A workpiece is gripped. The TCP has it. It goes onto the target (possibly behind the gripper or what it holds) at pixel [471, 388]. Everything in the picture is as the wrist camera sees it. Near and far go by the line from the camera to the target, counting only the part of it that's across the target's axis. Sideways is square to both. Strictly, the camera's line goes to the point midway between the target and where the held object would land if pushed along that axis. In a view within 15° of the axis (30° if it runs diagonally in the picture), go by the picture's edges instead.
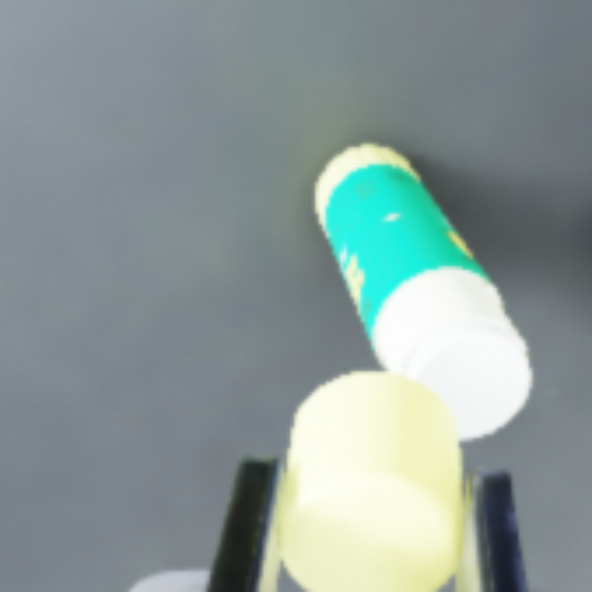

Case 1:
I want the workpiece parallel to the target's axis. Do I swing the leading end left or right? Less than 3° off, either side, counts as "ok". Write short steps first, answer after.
Leading end at (375, 439)
20 mm back along its center line: (371, 512)
If it were straight, that would be at (399, 504)
The difference has a component of 28.1 px left
At about 5.88 px/mm, that's 28.1 / 5.88 = 4.8 mm
Its back end leans asin(4.8 / 20) = 14° that way, so its leading end points right
Final answer: Left
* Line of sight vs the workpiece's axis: 38°
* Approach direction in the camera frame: [-0.19, -0.53, 0.83]
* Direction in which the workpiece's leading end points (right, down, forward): [0.04, -0.60, 0.80]
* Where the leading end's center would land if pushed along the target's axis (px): (365, 409)
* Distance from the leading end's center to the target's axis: 21.5 mm
